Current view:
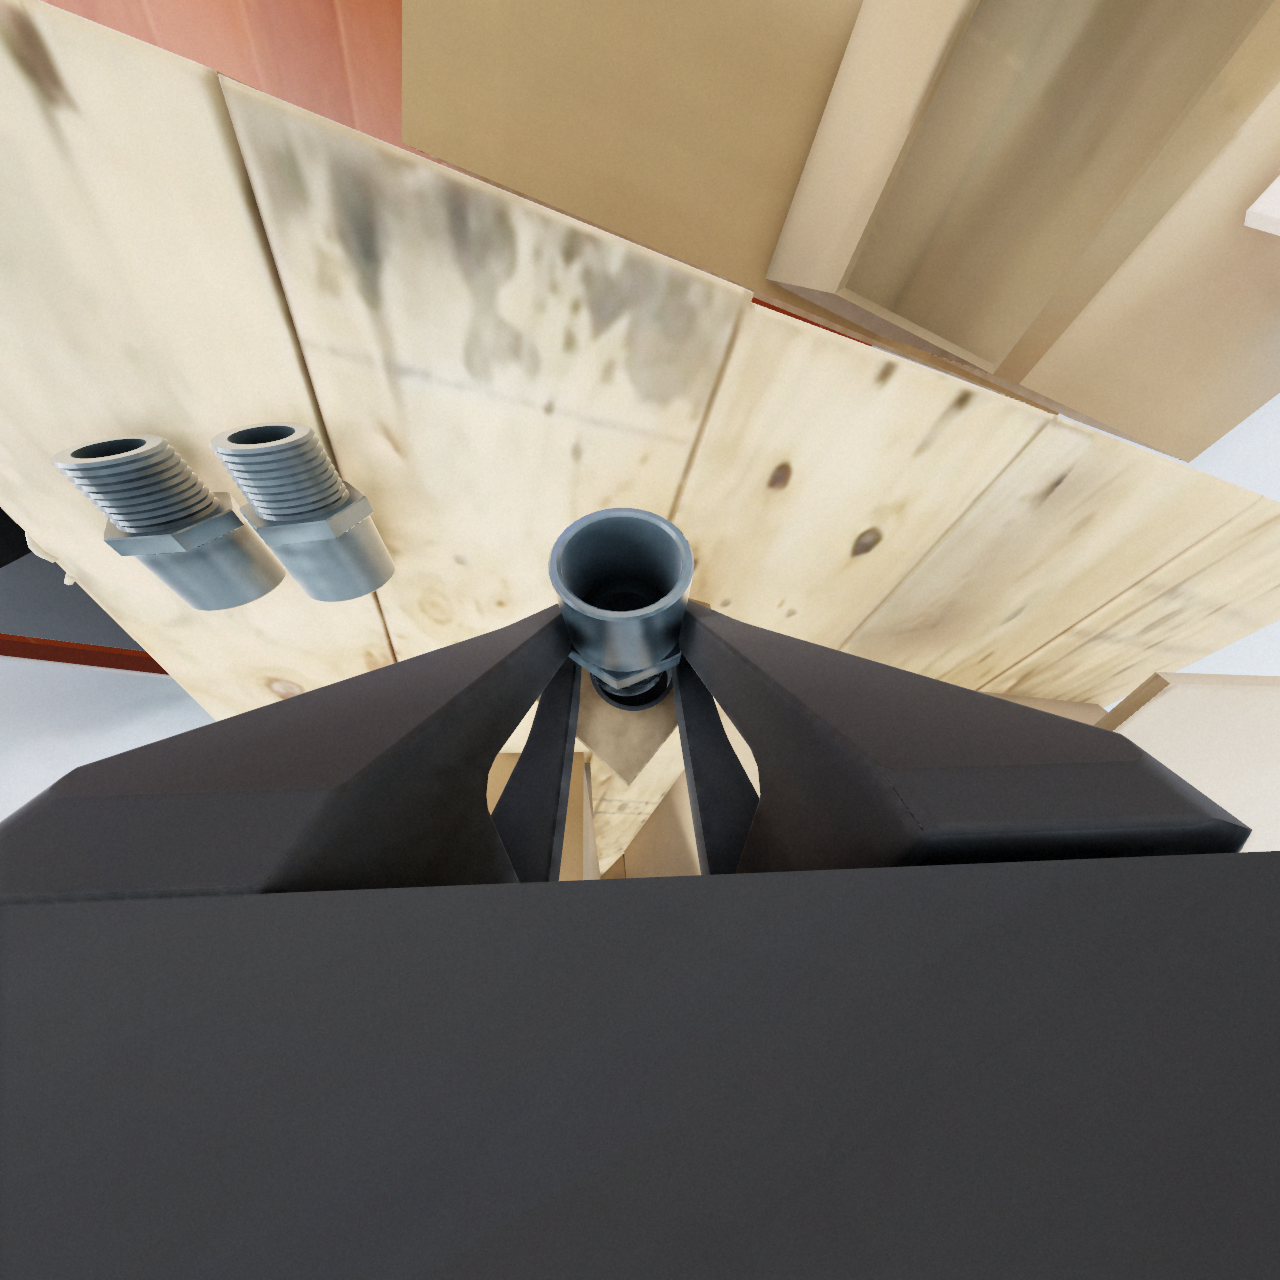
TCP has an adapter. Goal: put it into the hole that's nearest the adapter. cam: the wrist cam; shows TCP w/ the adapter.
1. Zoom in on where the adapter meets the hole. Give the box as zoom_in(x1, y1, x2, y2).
zoom_in(470, 520, 700, 750)
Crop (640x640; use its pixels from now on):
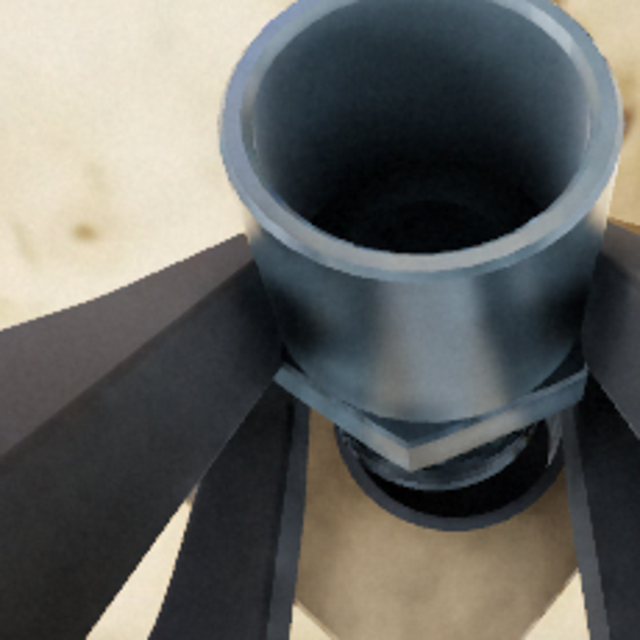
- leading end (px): (437, 393)
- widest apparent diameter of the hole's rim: 218 px
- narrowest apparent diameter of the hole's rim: 209 px
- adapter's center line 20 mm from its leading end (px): (431, 288)
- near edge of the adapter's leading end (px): (437, 493)
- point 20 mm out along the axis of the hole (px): (456, 347)
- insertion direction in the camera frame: [-0.02, 0.33, 0.94]
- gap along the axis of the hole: 5.4 mm
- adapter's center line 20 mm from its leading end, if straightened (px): (434, 324)
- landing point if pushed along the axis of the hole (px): (437, 408)
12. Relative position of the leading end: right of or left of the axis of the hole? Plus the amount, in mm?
1.8 mm left
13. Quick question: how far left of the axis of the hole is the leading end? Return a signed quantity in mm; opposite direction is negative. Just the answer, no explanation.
1.8
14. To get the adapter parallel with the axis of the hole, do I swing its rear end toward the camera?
yes
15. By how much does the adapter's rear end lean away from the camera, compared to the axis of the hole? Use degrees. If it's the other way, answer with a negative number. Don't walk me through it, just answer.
9
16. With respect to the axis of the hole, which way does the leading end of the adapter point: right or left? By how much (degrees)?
1 degree right
